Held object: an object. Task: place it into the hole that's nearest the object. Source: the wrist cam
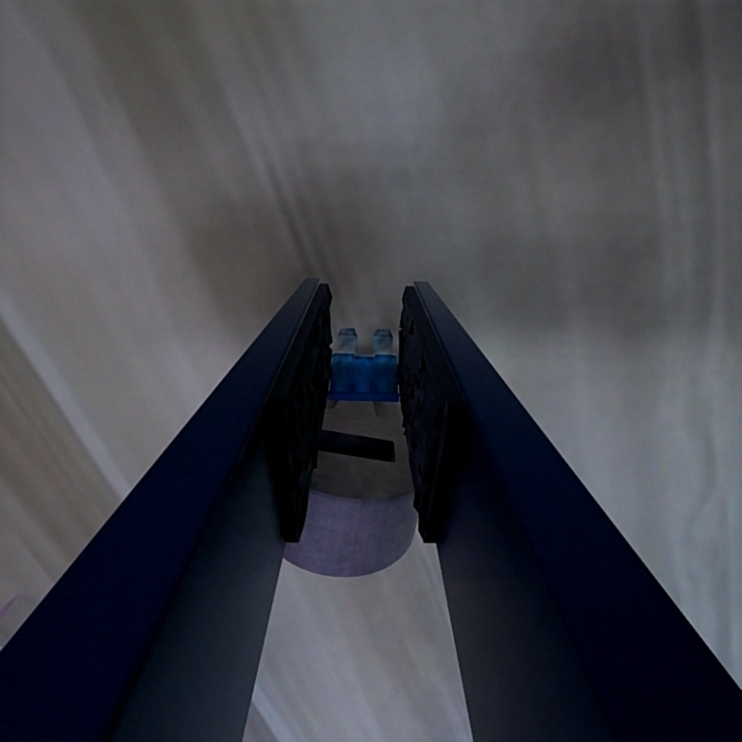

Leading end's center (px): x=363, y=398
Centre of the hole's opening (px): x=349, y=444
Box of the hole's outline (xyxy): [300, 427, 395, 462]
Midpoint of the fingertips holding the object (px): x=365, y=332
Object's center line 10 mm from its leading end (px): x=364, y=362
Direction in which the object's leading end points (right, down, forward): [-0.03, 0.99, 0.17]
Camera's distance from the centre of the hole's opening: 9.7 cm
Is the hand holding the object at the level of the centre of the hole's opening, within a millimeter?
No
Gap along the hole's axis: 12 mm
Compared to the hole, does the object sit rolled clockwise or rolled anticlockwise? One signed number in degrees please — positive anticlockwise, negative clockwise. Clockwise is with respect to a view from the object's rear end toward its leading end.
1.7
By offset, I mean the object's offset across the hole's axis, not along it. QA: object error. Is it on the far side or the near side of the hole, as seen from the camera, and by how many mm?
Far side, 4 mm
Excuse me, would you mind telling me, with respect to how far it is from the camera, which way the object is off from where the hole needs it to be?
Too far from the camera
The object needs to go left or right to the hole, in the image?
Left
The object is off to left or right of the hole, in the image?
Right
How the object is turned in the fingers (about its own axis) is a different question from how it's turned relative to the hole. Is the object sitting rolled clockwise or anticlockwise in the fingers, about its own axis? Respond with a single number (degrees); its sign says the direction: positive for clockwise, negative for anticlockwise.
0.0
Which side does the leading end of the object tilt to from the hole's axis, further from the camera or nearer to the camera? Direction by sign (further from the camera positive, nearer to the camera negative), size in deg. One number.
-8.4
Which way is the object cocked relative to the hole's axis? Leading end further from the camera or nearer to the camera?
Nearer
